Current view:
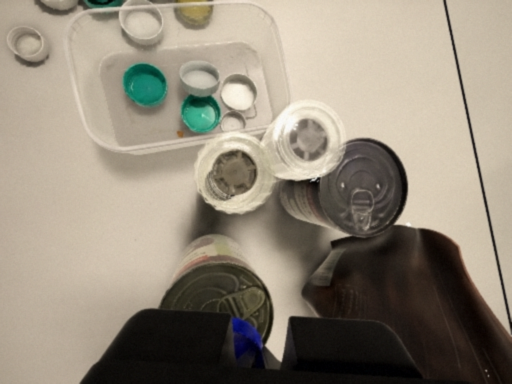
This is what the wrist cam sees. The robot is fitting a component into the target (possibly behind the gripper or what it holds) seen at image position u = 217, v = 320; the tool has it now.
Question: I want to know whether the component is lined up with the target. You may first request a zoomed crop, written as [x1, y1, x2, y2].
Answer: [150, 144, 390, 384]
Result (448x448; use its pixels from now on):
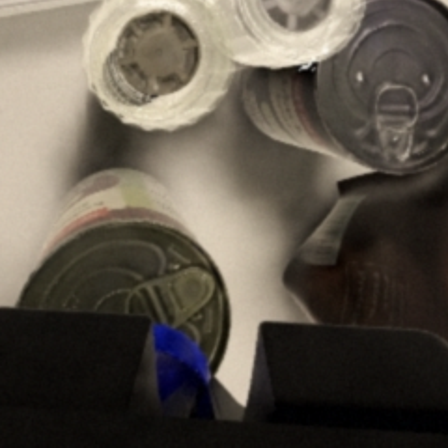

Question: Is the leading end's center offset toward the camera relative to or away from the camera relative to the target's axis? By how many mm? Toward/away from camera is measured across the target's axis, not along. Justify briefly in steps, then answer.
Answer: Leading end at (149, 374), target at (125, 329)
Gap along the axis ≈ 9.9 mm
Pushed straight in, it lands at (146, 355)
Its miss has a component of 30.4 px away from the camera
Scale that way ≈ 2.88 px/mm
Offset = 30.4 / 2.88 = 10.6 mm
Answer: 10.6 mm away

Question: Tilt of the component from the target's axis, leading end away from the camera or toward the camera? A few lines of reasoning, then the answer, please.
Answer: Leading end at (149, 374)
10 mm back along its center line: (144, 401)
If it were straight, that would be at (152, 395)
The difference has a component of 5.5 px away from the camera
At about 3.29 px/mm, that's 5.5 / 3.29 = 1.7 mm
Its tail end leans asin(1.7 / 10) = 10° that way, so its leading end points toward the camera
Answer: Toward

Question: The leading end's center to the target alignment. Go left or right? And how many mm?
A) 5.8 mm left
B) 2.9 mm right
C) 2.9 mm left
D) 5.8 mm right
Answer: A

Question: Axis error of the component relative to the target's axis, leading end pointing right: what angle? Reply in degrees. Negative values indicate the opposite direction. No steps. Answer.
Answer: +14

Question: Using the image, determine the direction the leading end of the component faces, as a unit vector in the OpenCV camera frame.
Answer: [0.03, -0.19, 0.98]

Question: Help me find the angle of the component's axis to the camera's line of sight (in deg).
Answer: 45
